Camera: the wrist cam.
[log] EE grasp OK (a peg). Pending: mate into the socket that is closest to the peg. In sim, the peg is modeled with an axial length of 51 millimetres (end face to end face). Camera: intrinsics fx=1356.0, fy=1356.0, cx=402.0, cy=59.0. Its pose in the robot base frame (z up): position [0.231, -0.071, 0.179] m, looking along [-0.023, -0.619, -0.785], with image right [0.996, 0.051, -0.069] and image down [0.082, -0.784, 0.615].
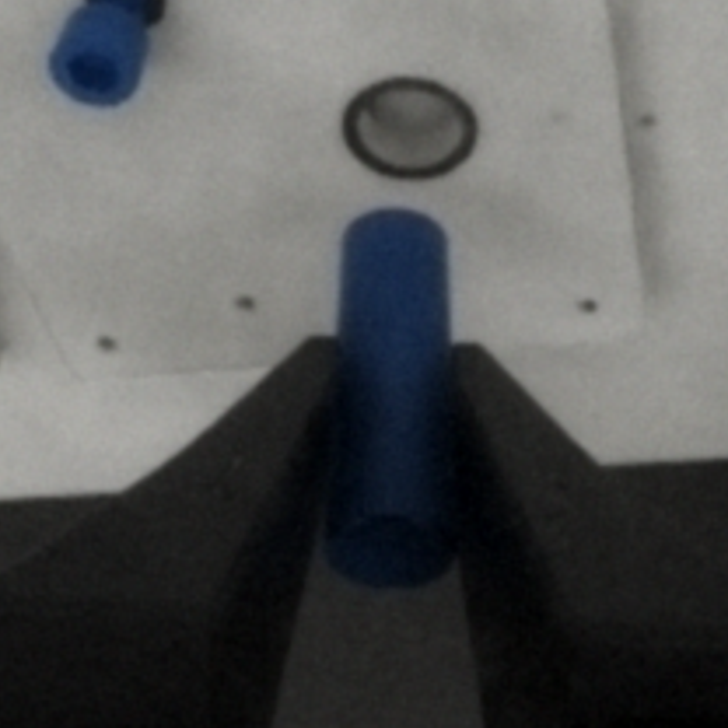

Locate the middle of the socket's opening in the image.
[409, 130]

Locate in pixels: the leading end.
[394, 243]

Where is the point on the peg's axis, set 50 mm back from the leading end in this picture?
[386, 549]

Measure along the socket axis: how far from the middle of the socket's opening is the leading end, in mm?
22.1 mm

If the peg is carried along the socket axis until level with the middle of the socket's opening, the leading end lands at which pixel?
[404, 144]

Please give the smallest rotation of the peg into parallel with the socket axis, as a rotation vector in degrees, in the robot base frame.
[-1, -3, 0]

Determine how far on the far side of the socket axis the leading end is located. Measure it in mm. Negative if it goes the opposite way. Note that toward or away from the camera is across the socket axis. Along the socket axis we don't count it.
3.2

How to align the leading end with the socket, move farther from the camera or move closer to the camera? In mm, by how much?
closer, 3.2 mm

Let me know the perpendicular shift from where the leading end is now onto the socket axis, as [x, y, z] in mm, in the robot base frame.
[0.6, 3.2, 0.0]

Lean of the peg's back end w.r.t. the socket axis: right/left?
right

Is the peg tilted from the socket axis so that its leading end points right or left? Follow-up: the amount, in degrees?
left, 3.1°

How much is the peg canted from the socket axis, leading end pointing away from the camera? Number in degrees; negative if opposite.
-0.6

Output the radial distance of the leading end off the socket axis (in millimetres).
3.3 mm
